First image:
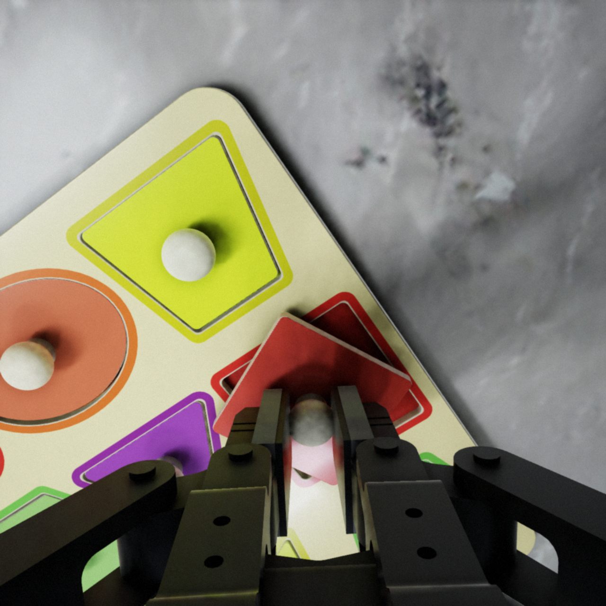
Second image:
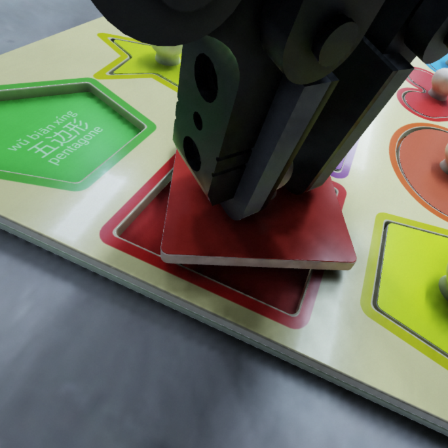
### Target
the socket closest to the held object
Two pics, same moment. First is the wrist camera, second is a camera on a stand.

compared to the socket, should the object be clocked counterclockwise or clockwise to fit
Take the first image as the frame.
clockwise
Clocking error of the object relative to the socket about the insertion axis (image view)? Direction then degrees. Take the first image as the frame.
CCW 25 deg
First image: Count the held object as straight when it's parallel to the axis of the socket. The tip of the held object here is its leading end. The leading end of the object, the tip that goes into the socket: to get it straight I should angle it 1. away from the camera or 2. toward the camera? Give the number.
1
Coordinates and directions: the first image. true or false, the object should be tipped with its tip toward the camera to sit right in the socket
false
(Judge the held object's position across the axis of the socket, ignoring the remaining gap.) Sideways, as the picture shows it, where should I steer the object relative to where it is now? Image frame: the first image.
Further right
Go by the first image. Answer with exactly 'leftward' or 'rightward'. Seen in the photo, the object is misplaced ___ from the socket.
leftward
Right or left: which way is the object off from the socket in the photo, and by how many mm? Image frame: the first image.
Left, 3.9 mm
